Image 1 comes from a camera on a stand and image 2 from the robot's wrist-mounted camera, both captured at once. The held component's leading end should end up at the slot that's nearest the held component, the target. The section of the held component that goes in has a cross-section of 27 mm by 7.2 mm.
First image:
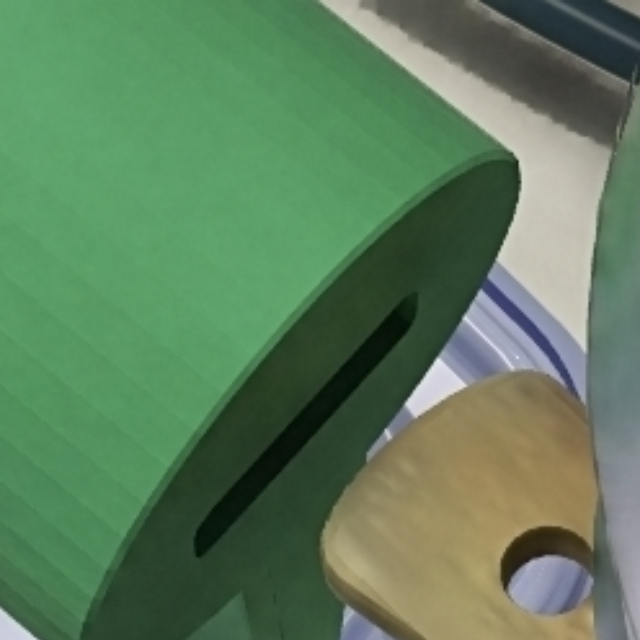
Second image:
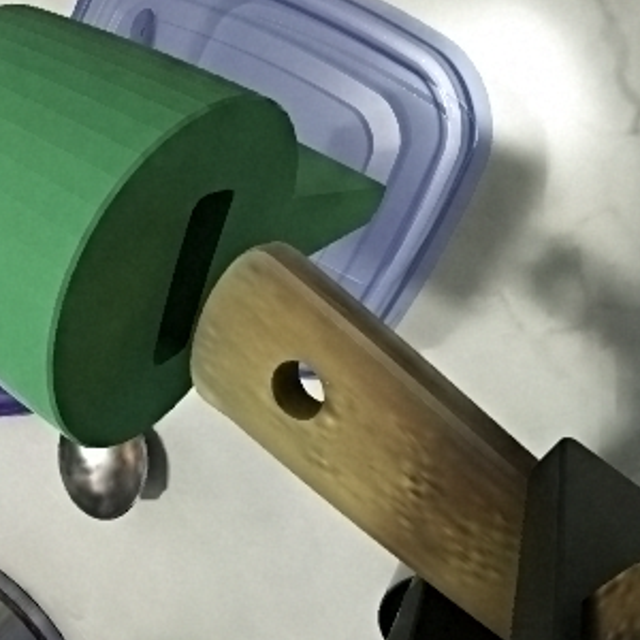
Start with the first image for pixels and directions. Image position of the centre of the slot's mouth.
x=306, y=424

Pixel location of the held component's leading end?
x=398, y=441

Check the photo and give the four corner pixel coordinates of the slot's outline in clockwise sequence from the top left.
x=418, y=281, x=416, y=322, x=196, y=564, x=192, y=529

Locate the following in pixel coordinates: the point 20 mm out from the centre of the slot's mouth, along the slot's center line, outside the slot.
x=478, y=563

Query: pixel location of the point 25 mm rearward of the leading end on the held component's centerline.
x=593, y=634

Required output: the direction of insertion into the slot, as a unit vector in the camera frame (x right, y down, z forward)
[-0.75, -0.62, 0.24]

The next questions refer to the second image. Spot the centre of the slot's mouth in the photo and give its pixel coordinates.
x=189, y=280

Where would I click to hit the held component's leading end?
x=214, y=300

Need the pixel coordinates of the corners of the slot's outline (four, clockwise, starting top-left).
x=197, y=196, x=237, y=187, x=186, y=348, x=149, y=371

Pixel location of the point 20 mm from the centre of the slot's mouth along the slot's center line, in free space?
x=291, y=340

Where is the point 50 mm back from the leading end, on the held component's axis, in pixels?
x=484, y=528

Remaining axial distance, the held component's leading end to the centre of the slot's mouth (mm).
8 mm

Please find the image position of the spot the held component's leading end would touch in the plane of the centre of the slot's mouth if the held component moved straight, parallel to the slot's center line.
x=171, y=275

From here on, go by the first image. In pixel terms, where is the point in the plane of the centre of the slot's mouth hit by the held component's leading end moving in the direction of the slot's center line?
x=325, y=382

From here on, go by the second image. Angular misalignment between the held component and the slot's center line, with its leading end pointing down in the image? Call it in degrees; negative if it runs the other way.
-10

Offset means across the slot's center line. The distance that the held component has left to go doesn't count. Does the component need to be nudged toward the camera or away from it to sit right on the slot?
Away from it

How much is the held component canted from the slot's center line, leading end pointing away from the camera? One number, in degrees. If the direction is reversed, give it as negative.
2

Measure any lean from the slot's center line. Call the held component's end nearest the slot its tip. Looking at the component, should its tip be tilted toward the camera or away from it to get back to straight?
toward
